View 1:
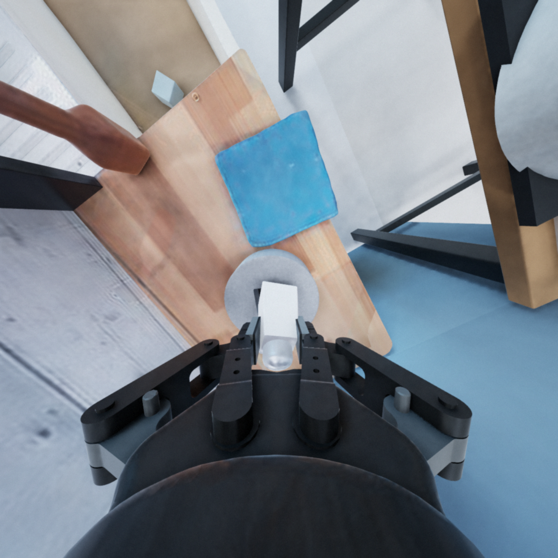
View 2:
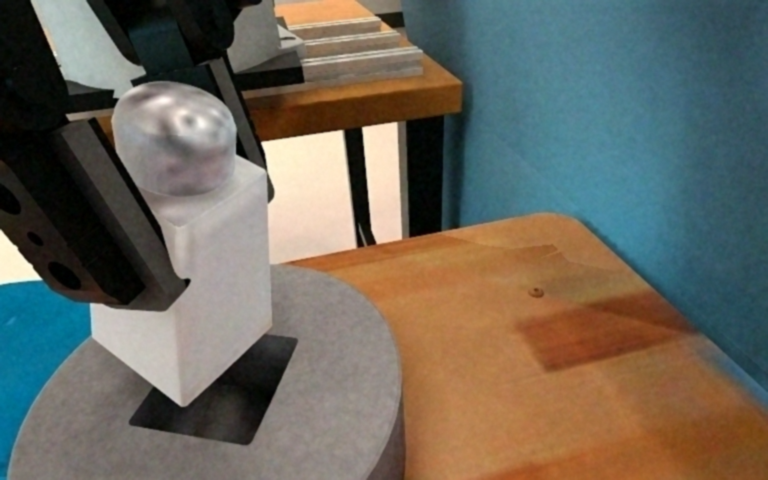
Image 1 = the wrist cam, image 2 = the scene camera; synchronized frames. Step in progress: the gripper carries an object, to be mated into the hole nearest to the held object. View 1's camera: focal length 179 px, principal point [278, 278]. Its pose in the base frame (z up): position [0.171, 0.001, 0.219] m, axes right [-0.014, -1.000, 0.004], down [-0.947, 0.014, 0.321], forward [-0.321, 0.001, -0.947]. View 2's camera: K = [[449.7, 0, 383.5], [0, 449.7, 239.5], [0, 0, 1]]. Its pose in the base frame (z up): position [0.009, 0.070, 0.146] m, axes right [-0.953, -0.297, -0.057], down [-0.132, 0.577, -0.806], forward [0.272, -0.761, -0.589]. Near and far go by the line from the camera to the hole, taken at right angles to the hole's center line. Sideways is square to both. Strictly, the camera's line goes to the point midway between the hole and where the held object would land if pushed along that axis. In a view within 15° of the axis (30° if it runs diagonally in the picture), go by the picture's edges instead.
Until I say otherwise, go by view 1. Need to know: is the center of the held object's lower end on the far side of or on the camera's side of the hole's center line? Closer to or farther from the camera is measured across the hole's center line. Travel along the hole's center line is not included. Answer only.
camera's side
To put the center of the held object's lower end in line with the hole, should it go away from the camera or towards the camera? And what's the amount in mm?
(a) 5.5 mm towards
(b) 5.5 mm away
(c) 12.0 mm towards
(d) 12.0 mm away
d
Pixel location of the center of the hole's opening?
[271, 302]
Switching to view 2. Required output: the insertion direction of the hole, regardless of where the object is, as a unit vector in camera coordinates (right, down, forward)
[0.06, 0.81, 0.59]
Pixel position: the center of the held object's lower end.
[188, 331]
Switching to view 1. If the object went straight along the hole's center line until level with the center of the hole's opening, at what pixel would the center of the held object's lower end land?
[276, 292]
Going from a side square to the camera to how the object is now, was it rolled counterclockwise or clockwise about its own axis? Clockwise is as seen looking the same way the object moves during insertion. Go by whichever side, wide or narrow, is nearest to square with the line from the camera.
clockwise
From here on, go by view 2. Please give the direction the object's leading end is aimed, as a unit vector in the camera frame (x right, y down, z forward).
[-0.24, 0.73, 0.64]
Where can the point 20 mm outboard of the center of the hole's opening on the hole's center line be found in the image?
[199, 329]
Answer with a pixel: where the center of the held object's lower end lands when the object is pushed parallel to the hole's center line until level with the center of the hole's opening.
[198, 354]
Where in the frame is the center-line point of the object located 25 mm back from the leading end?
[184, 272]
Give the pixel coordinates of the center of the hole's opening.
[220, 378]
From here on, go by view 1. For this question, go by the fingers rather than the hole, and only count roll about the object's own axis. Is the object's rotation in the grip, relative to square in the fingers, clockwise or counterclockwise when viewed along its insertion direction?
Clockwise
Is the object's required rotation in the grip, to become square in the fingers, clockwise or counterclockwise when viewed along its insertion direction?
Counterclockwise
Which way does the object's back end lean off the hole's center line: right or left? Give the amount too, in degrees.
1° right
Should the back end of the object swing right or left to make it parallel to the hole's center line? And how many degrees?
1° left
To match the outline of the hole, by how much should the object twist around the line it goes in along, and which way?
Anticlockwise, 18°.
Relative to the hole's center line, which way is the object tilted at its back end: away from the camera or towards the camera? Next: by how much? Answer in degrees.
18° away
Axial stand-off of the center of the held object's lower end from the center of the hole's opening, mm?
10.0 mm
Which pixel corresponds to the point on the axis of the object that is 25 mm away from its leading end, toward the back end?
[276, 314]
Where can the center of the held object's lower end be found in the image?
[276, 296]
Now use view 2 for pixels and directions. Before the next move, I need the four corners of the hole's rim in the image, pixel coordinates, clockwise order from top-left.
[196, 325], [299, 338], [250, 446], [126, 424]
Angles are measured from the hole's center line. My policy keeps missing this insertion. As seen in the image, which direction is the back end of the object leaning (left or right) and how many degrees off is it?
Right, 11 degrees
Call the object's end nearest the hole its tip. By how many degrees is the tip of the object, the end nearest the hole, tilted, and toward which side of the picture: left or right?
11° to the left
